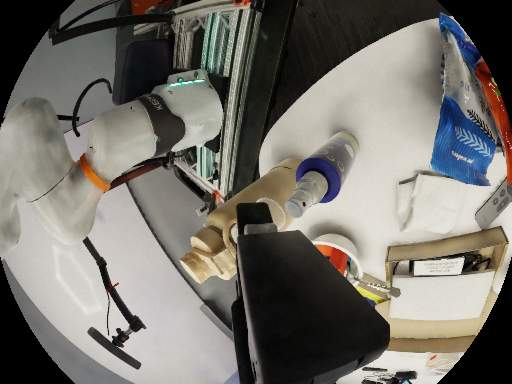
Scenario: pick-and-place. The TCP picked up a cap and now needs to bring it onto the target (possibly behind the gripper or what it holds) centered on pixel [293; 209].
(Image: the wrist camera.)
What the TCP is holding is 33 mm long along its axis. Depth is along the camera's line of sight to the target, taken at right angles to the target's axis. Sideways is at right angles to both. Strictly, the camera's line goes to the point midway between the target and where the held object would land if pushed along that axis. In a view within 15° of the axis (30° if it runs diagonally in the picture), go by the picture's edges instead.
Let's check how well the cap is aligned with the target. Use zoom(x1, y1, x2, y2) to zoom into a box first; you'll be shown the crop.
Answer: zoom(240, 150, 340, 250)
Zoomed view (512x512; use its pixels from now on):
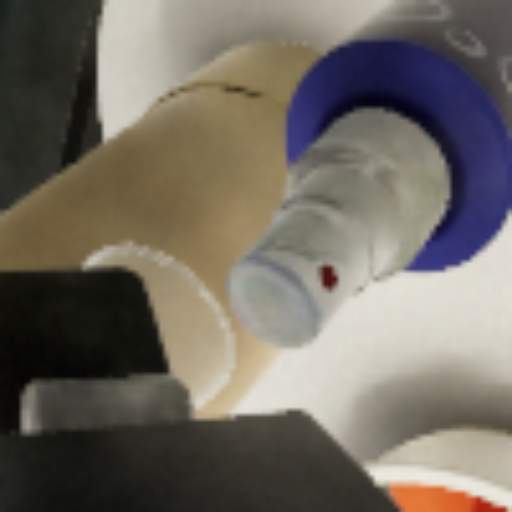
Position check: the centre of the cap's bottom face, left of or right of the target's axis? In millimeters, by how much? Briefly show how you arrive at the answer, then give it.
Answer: Leading end at [155, 324], target at [272, 305]
Gap along the axis ≈ 16.9 mm
Pushed straight on, it lands at [214, 266]
Its miss has a component of 68.8 px left
Scale that way ≈ 6.28 px/mm
Offset = 68.8 / 6.28 = 11.0 mm
=> 11.0 mm left
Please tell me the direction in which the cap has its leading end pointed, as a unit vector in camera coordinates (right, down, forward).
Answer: [0.60, -0.47, 0.65]
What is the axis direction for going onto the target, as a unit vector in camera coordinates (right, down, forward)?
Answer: [0.61, -0.46, 0.64]
